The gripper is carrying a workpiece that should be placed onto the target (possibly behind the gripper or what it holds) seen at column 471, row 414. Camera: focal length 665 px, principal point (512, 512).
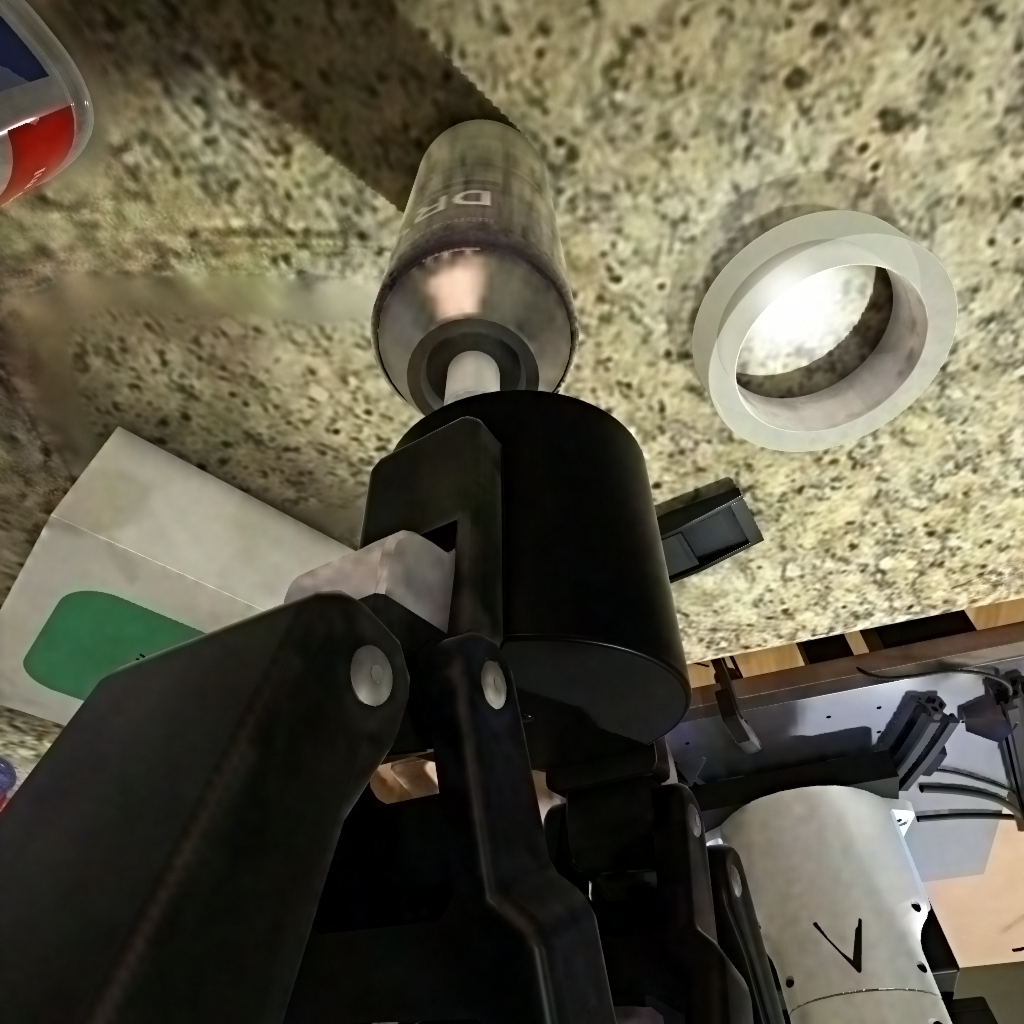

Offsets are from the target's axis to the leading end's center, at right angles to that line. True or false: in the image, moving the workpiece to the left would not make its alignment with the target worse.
True
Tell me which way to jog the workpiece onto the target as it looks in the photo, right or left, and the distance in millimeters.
Left, 9.3 millimeters
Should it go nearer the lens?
Yes
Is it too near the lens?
No
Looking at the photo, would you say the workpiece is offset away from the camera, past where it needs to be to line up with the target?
Yes
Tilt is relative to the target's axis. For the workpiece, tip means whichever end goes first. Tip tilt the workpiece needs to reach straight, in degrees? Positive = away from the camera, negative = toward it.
+9.8°
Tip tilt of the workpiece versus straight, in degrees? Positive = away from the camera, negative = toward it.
-9.8°
